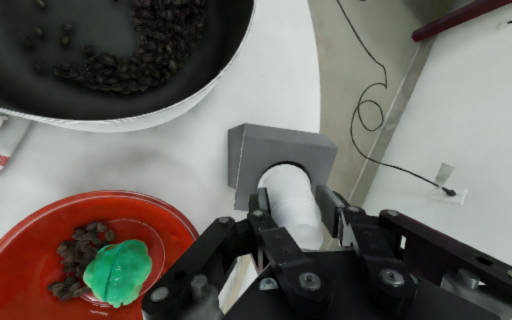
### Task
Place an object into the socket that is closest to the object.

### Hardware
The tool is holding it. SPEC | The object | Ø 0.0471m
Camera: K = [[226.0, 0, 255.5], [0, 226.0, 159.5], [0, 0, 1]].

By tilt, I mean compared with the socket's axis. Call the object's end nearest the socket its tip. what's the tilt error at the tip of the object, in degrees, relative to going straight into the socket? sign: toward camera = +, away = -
-4°
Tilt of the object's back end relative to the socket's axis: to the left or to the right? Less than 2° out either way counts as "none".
none
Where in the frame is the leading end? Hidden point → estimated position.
[283, 188]
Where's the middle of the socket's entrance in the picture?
[285, 185]
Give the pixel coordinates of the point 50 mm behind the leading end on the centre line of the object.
[295, 222]
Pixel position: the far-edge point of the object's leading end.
[290, 209]
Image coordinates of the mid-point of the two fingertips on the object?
[290, 197]
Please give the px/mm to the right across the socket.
1.1
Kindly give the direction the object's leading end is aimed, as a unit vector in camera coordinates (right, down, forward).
[-0.04, -0.36, 0.93]
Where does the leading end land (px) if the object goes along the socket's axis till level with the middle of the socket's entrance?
[283, 186]
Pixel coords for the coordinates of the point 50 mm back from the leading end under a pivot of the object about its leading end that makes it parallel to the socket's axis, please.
[294, 226]
